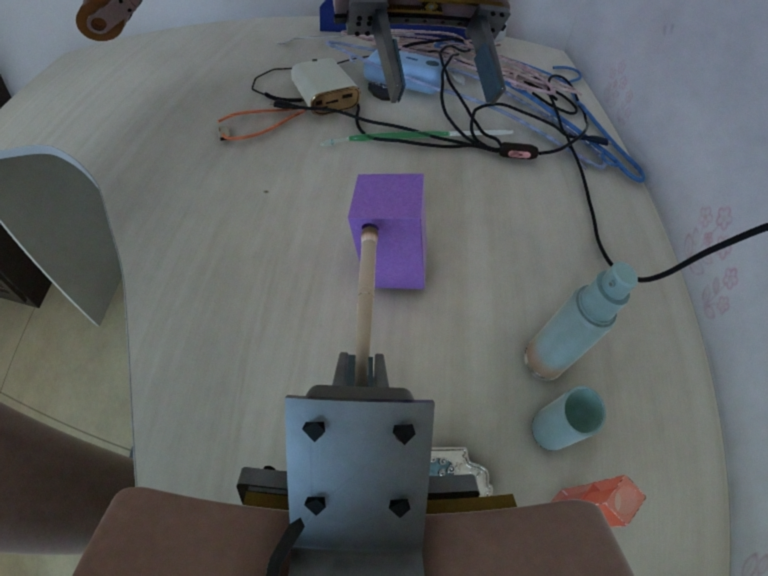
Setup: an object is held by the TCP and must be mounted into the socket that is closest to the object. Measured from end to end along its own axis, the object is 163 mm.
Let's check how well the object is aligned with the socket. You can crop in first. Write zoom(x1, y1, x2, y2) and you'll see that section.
zoom(330, 180, 430, 280)
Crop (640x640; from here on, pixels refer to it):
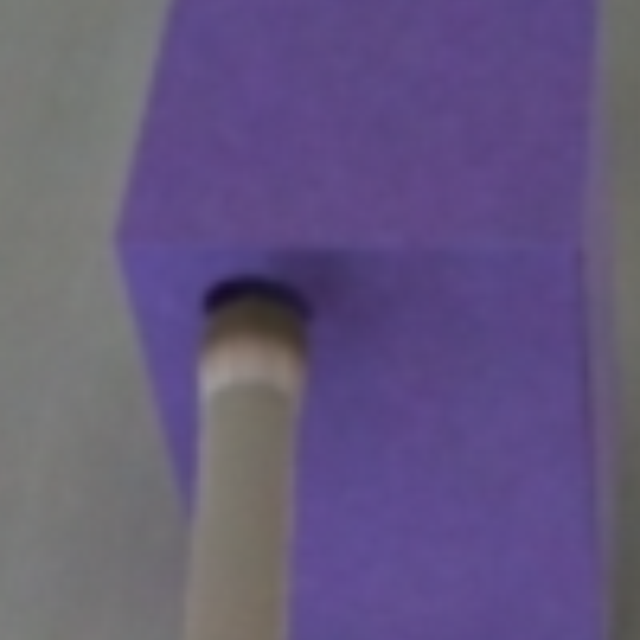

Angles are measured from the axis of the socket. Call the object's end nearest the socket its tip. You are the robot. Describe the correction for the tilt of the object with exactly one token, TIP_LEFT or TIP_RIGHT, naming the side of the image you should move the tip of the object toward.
TIP_RIGHT

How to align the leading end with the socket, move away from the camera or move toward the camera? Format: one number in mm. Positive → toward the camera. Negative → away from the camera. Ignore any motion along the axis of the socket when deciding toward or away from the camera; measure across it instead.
-6.5

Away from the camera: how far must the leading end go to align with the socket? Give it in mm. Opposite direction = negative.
6.5

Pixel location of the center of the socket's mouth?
(257, 309)

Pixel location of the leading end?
(256, 312)

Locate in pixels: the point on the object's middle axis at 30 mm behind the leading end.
(241, 554)

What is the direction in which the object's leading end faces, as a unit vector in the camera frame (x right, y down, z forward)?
[0.02, -0.80, 0.60]

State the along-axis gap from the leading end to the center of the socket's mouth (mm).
6.2 mm

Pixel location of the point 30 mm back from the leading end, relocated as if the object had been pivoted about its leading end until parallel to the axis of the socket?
(212, 565)

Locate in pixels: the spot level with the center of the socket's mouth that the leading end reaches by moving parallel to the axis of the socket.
(264, 264)
